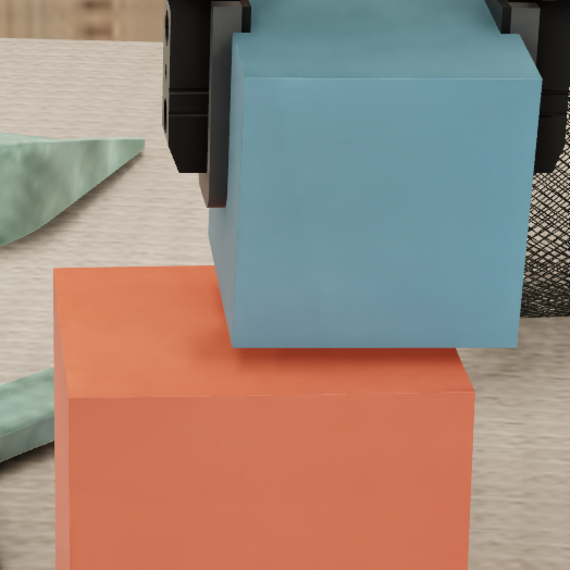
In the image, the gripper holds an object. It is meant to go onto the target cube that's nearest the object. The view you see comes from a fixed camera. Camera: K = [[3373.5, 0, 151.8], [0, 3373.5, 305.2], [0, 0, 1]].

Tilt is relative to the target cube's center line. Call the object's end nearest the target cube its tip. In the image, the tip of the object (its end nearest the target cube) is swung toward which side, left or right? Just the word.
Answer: left

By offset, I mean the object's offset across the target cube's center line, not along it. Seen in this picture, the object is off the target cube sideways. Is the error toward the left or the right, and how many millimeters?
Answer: Toward the right, 18.5 mm

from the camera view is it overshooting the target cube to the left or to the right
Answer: to the right

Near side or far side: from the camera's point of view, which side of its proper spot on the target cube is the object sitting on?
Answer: Far side

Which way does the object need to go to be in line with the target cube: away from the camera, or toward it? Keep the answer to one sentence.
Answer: It needs to go toward the camera.

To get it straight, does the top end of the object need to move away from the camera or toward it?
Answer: Away
